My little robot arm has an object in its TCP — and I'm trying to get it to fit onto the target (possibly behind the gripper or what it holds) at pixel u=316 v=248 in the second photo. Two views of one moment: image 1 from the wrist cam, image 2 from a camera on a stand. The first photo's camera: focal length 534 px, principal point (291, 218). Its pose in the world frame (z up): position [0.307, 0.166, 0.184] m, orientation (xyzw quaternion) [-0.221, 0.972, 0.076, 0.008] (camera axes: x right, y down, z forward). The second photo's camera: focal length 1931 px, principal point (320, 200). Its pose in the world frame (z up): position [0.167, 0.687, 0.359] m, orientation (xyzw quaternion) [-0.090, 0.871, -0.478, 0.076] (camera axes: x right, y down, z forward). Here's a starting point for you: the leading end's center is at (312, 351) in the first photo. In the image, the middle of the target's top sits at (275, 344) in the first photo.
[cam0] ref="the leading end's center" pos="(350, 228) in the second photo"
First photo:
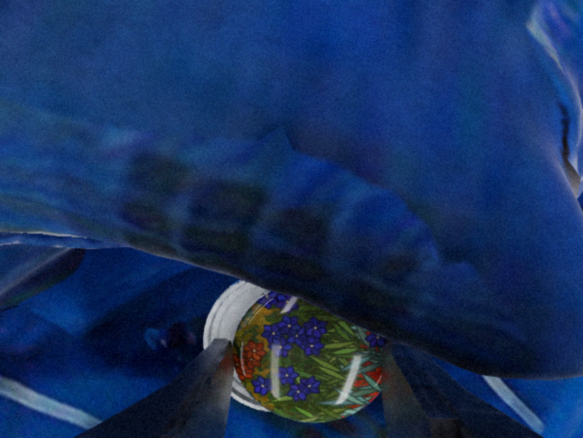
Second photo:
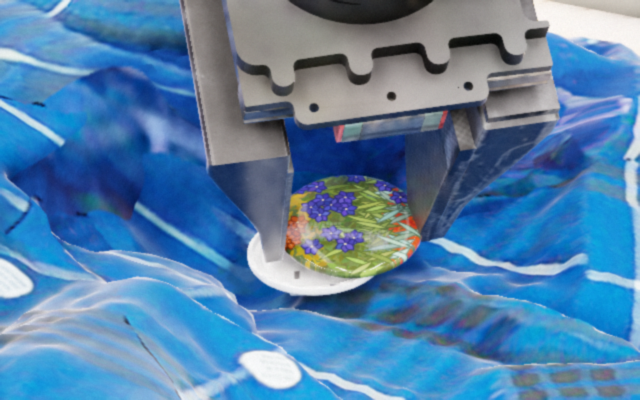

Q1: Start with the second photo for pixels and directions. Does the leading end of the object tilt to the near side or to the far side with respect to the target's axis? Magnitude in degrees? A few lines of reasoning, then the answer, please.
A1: If it were straight, the object would be seen about 57° from end-on
It's seen about 47° from end-on
Its rear end leans 57 - 47 = 10° to the near side, so its leading end points to the far side
Answer: Far side, 10°
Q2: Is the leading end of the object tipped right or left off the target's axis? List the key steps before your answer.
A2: Leading end at (350, 228)
10 mm back along its center line: (350, 203)
If it were straight, that would be at (348, 200)
The difference has a component of 1.3 px right
At about 3.39 px/mm, that's 1.3 / 3.39 = 0.4 mm
Its rear end leans asin(0.4 / 10) = 2° that way, so its leading end points left
Answer: Left
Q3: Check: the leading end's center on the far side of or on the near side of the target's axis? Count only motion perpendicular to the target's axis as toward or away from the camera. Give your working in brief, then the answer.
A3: The second photo: leading end at (350, 228), target at (316, 248)
The first photo: leading end at (312, 351), target at (275, 344)
Let g be the gap along the axis, d the offset away from the second photo's camera, and s the offset to the right in the second photo
s ≈ 10.3 mm
In the second photo it looks 5.3 mm out along the axis: 0.83 g + 0.55 d - 0.01 s = 5.3
In the first photo it looks 0.0 mm out along the axis: 0.37 g - 0.93 d - 0.01 s = 0.0
Solving: g = 5.2 mm, d = 2.0 mm
Answer: Far side
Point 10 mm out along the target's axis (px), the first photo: (272, 358)
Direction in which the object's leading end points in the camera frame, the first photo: [0.04, -0.32, 0.95]
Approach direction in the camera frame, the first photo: [0.05, -0.14, 0.99]
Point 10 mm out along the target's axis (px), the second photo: (315, 220)
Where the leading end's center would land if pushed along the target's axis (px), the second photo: (350, 243)
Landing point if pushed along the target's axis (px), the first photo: (312, 344)
